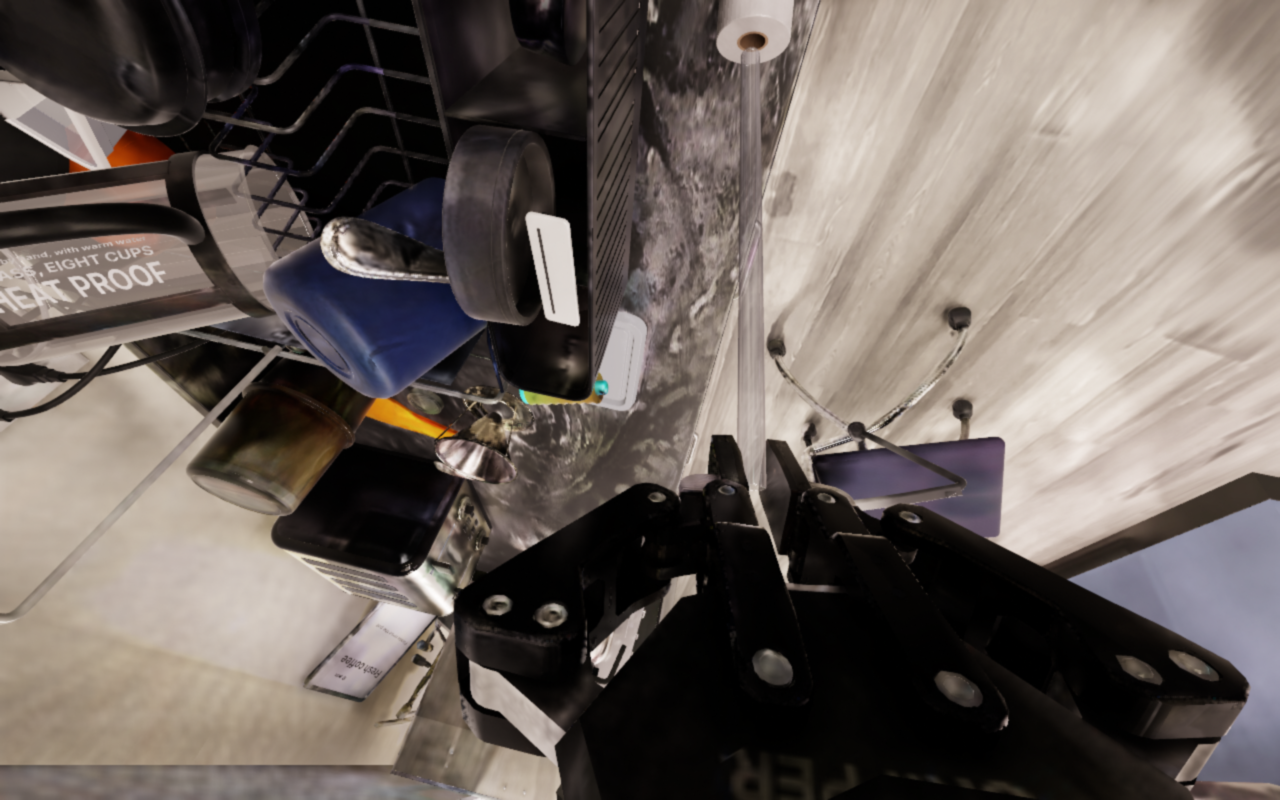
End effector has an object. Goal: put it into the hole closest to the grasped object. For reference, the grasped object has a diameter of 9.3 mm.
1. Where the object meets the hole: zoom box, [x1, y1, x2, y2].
[680, 0, 830, 150]
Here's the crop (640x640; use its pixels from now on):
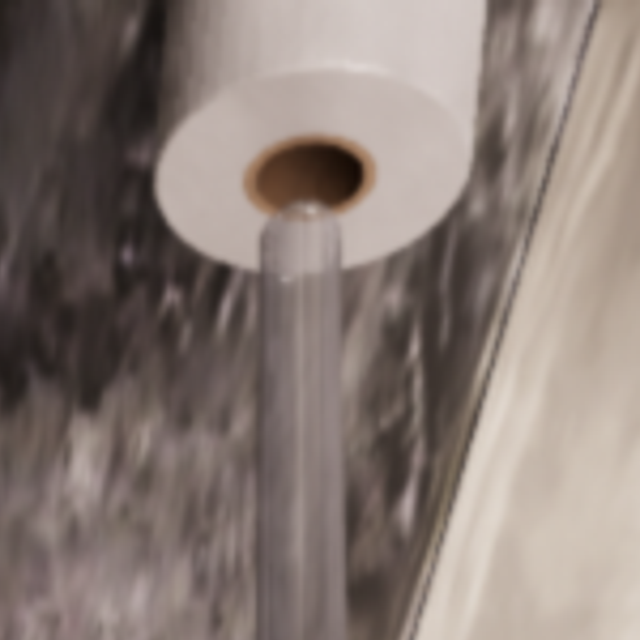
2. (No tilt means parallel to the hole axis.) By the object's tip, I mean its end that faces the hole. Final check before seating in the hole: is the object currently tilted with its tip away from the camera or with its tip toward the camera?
It is tilted with its tip 27° away from the camera.
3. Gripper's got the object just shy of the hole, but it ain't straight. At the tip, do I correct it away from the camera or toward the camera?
Toward
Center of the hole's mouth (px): [309, 179]
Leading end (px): [299, 241]
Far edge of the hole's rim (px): [306, 214]
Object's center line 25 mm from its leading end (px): [300, 384]
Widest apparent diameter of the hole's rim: 110 px
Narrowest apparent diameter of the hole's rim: 70 px
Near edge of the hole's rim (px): [312, 142]
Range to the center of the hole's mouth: 30.1 cm
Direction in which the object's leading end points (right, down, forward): [0.09, -0.92, 0.39]
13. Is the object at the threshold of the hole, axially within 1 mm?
No
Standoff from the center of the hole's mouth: 7 mm
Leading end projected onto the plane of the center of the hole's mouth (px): [305, 176]
